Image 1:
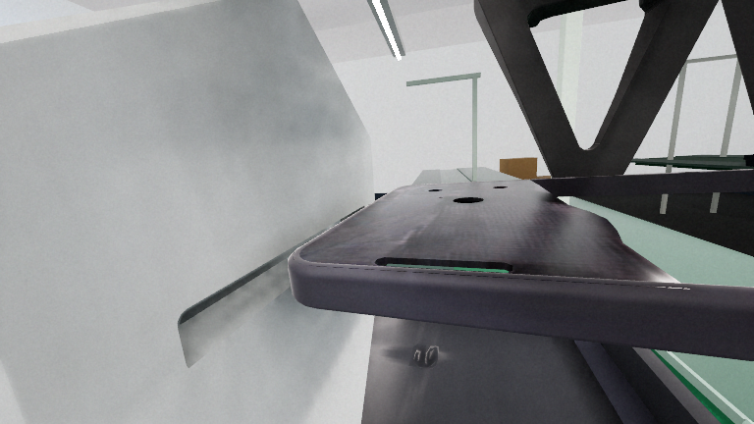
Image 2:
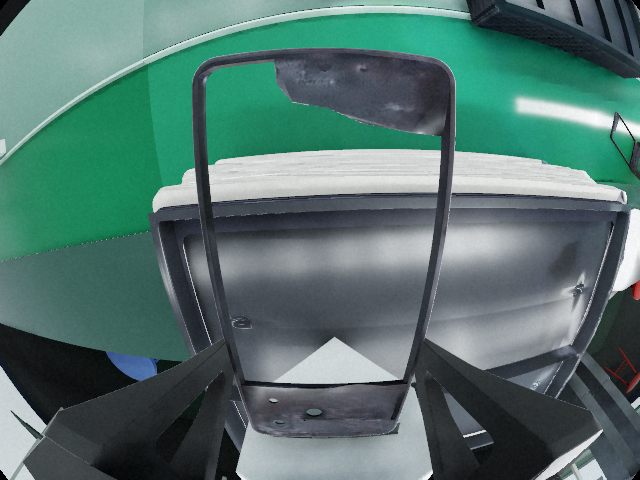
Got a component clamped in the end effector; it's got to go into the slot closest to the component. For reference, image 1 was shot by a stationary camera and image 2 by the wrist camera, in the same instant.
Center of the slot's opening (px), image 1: (319, 246)
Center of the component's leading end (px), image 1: (364, 217)
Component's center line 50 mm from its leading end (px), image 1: (579, 215)
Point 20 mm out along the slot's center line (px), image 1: (391, 249)
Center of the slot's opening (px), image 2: (335, 432)
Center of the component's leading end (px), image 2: (323, 433)
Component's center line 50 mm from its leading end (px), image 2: (324, 379)
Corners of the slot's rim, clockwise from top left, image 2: (270, 425), (400, 422), (402, 433), (268, 436)
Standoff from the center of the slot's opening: 11.2 mm
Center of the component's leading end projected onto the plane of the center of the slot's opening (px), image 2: (324, 442)
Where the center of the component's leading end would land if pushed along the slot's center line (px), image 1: (327, 217)
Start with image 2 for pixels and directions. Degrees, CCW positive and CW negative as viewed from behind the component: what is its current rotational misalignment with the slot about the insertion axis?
2°
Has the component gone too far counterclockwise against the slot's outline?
Yes
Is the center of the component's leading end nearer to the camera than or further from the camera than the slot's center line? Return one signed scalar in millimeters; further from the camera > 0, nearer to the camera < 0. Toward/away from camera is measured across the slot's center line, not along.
-6.4
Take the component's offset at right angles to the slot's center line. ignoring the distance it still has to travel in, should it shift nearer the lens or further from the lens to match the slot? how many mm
further from the lens, 6.4 mm
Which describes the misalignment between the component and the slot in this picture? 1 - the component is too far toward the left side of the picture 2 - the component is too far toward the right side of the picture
1
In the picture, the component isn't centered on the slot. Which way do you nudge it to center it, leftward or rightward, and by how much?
Rightward, 6.7 mm
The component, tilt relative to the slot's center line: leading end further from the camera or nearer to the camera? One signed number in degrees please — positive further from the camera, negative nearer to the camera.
1
